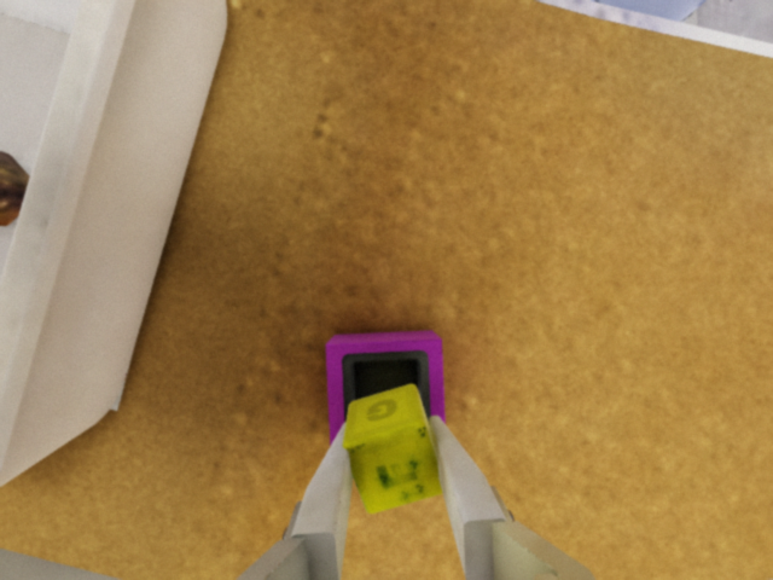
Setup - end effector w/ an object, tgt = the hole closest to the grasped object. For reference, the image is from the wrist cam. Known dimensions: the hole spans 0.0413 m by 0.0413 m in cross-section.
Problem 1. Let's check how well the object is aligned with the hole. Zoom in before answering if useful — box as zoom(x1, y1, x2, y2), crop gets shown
zoom(290, 330, 460, 500)
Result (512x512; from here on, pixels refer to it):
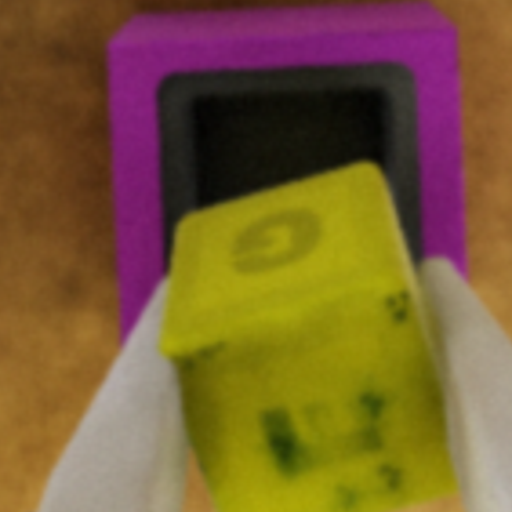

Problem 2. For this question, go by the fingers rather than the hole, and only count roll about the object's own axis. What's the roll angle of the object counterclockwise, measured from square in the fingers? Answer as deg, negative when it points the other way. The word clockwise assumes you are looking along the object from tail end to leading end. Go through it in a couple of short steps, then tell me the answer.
Across its leading end, its midline runs from (208, 301) to (403, 244)
Square in the fingers, that would run from (203, 280) to (407, 265)
So it's rolled about 14° counterclockwise
Answer: 14

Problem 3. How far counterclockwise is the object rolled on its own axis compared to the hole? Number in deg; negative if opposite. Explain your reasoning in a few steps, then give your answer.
Across its leading end, its midline runs from (208, 301) to (403, 244)
Matched to the hole, that would run from (203, 278) to (407, 267)
So it's rolled about 15° counterclockwise
Answer: 15

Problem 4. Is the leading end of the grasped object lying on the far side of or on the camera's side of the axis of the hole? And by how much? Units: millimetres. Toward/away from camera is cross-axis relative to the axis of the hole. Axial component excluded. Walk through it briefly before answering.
Leading end at (305, 272), hole at (291, 196)
Gap along the axis ≈ 19.4 mm
Pushed straight in, it lands at (303, 231)
Its miss has a component of 36.3 px away from the camera
Scale that way ≈ 5.1 px/mm
Offset = 36.3 / 5.1 = 7.1 mm
Answer: 7.1 mm to the far side

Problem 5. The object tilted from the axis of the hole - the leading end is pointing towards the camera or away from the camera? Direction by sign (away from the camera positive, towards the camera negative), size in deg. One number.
-11

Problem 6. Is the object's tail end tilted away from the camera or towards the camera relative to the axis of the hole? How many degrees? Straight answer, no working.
11° away

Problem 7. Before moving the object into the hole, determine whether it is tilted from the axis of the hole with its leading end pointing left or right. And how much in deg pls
0°

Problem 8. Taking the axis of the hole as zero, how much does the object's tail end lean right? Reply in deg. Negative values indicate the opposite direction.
0
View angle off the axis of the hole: 19°
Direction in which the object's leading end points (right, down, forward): [-0.03, -0.20, 0.98]
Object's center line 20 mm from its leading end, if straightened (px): (309, 326)
